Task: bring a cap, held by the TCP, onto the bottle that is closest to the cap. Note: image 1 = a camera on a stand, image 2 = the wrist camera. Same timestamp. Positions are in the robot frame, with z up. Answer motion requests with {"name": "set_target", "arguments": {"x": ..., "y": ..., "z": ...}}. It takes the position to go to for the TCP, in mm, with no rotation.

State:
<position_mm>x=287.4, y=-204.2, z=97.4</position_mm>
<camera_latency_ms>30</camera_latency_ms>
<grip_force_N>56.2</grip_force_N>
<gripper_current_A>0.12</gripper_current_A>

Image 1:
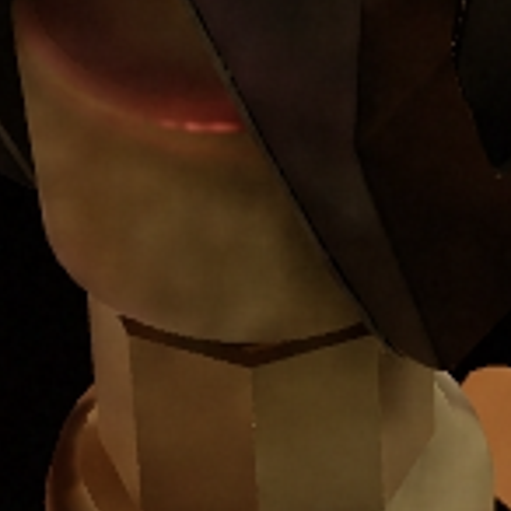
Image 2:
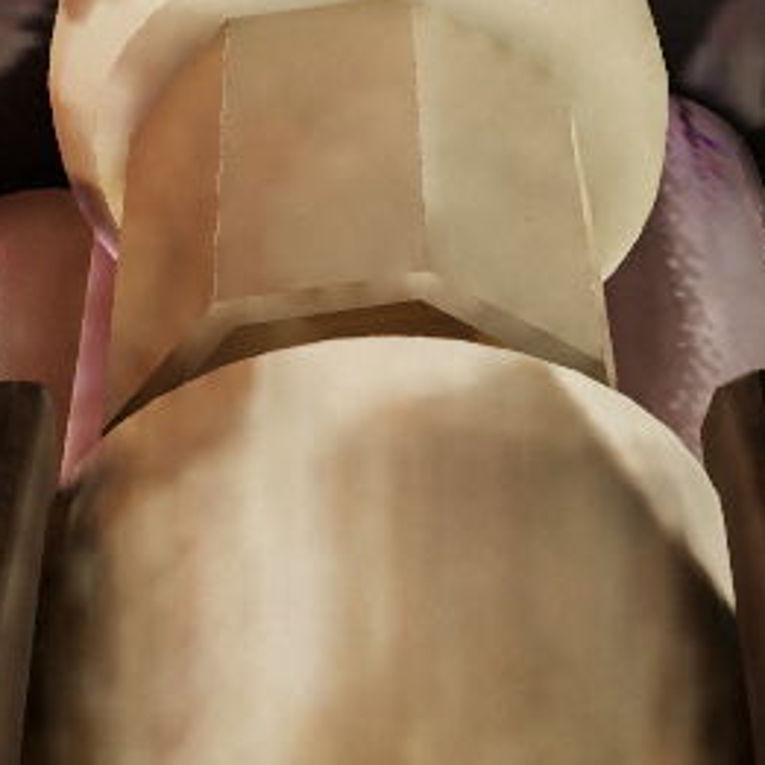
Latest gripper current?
0.12 A
